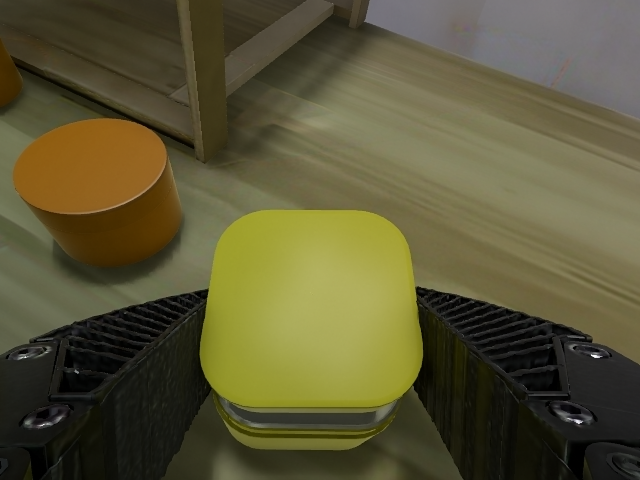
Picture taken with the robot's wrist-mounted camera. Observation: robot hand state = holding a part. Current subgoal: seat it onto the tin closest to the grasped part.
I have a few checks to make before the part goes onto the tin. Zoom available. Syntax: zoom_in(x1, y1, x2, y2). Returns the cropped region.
zoom_in(220, 170, 530, 480)
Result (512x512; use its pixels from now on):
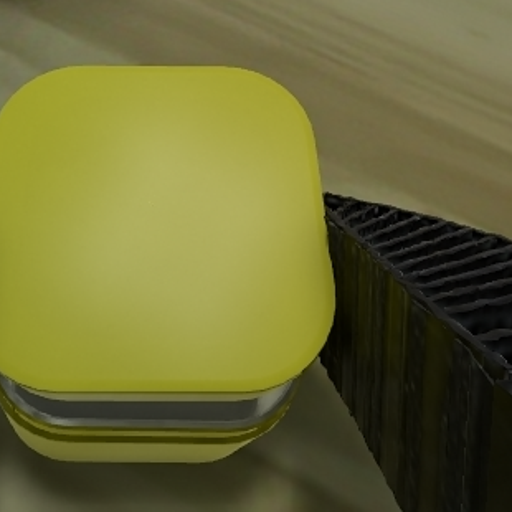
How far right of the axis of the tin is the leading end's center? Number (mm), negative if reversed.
-1.4
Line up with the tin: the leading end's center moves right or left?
right
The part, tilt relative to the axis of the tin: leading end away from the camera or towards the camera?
away
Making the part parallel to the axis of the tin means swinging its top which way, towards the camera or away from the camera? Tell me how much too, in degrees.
7° away
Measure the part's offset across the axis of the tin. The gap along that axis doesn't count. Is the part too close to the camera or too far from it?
Too far
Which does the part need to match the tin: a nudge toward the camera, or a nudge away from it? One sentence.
It needs a nudge toward the camera.
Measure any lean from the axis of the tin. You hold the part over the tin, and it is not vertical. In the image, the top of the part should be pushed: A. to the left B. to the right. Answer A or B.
B
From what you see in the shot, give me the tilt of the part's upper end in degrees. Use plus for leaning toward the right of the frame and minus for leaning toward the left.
-5°
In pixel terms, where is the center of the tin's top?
(151, 268)
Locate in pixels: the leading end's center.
(152, 229)
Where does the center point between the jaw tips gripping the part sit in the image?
(153, 256)
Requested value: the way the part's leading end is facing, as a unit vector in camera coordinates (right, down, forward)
[-0.01, 0.50, 0.86]
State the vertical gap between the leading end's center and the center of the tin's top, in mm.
7.7
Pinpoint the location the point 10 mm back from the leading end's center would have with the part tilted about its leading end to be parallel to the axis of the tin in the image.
(159, 202)
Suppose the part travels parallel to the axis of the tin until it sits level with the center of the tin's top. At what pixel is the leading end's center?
(148, 247)
